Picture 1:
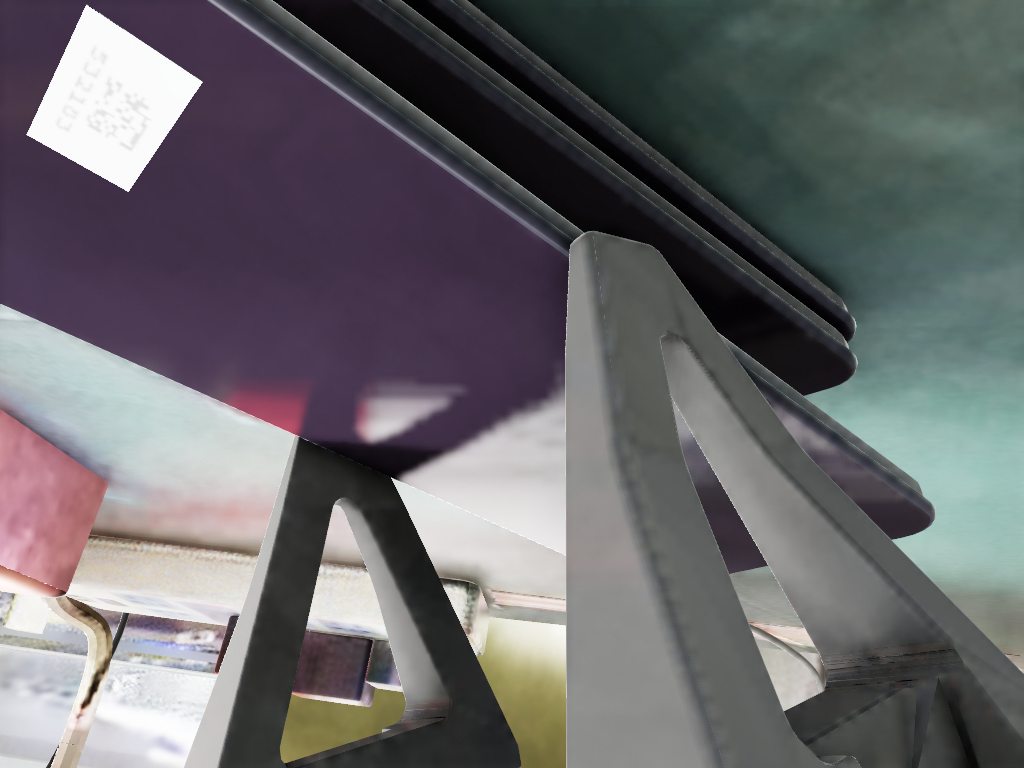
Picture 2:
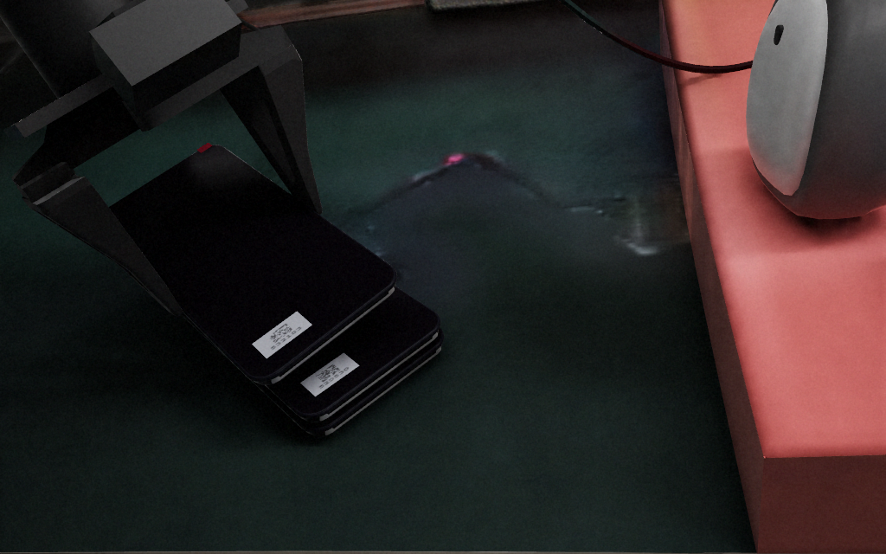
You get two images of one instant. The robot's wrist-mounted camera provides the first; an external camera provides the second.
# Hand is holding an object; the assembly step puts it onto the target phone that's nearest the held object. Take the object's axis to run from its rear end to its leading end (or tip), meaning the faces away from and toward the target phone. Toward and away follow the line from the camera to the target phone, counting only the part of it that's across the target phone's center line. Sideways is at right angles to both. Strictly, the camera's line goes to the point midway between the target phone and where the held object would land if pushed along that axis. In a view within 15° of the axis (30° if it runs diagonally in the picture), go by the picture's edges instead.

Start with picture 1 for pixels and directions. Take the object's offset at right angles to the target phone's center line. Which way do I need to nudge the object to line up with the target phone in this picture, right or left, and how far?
Left, 13.0 mm
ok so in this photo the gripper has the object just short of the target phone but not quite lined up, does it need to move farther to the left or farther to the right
farther to the left
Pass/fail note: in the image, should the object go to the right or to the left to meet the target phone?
To the left
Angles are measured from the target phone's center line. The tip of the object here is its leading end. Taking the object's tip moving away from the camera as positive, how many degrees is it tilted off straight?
6°
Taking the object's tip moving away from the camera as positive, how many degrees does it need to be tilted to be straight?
-6°
